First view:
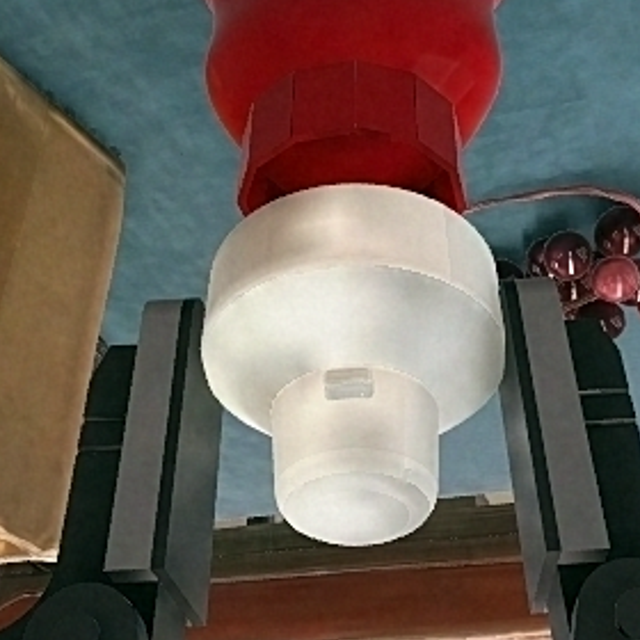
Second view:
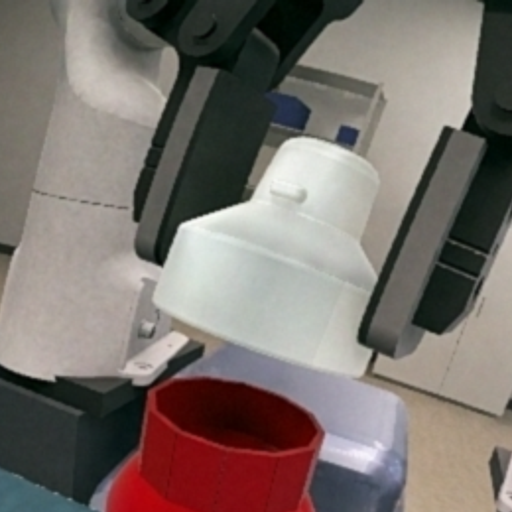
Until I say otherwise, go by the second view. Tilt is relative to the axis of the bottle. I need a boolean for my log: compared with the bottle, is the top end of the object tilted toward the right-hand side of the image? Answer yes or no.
yes
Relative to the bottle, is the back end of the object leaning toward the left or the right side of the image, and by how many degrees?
Toward the right side, 5 degrees
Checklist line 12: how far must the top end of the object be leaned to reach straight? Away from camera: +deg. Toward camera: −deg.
-8°
